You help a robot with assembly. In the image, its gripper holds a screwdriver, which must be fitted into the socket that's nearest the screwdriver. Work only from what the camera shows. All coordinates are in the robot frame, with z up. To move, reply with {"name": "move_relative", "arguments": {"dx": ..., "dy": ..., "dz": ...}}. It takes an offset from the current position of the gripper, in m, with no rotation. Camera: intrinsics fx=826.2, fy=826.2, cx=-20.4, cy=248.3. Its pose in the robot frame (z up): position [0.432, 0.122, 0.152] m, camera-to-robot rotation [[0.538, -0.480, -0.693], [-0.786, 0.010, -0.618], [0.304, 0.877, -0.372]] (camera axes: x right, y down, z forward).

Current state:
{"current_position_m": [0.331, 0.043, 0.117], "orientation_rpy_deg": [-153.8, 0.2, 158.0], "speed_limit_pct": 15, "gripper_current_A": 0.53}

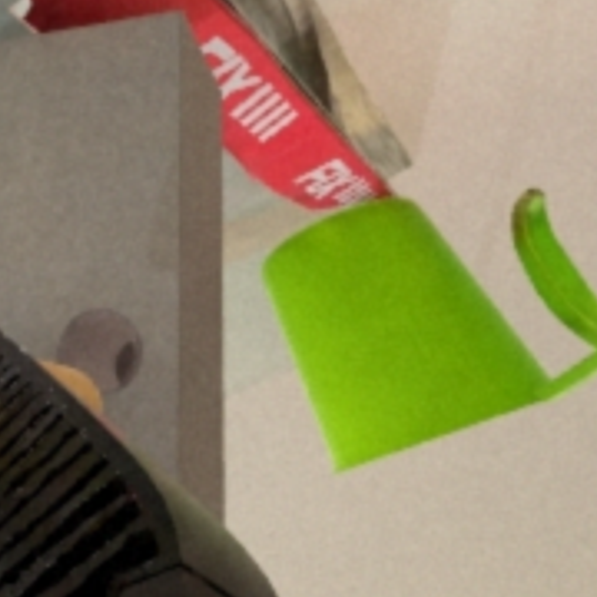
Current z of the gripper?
0.117
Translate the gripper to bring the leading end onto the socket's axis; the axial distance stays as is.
{"name": "move_relative", "arguments": {"dx": 0.003, "dy": -0.002, "dz": -0.012}}
